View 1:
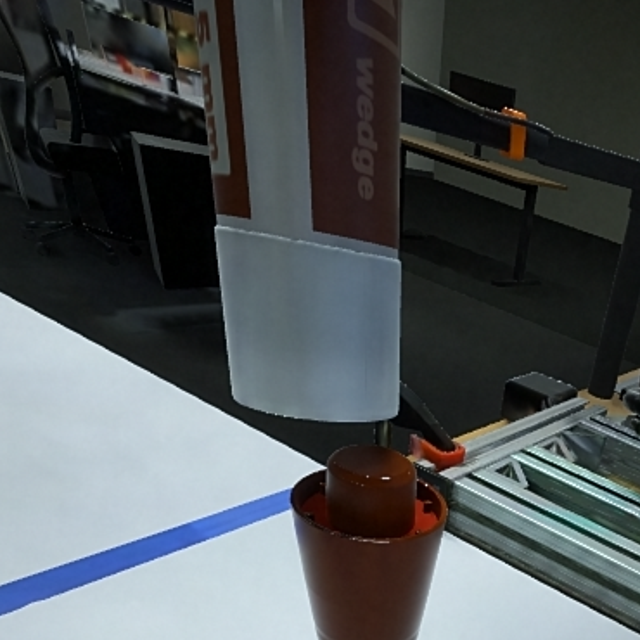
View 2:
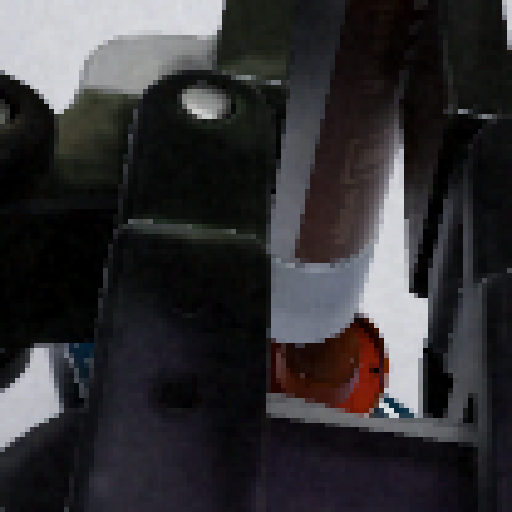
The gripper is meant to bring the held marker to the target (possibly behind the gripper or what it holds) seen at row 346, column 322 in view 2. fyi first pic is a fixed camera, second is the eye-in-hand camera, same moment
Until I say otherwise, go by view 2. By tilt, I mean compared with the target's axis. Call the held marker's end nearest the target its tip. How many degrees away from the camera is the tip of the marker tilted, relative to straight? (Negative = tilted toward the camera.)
-11.3°
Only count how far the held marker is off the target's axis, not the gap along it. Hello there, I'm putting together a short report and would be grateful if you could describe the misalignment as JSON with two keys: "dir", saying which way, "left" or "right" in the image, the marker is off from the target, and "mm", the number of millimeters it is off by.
{"dir": "left", "mm": 5.4}
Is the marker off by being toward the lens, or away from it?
Away from the lens, 5.7 mm.
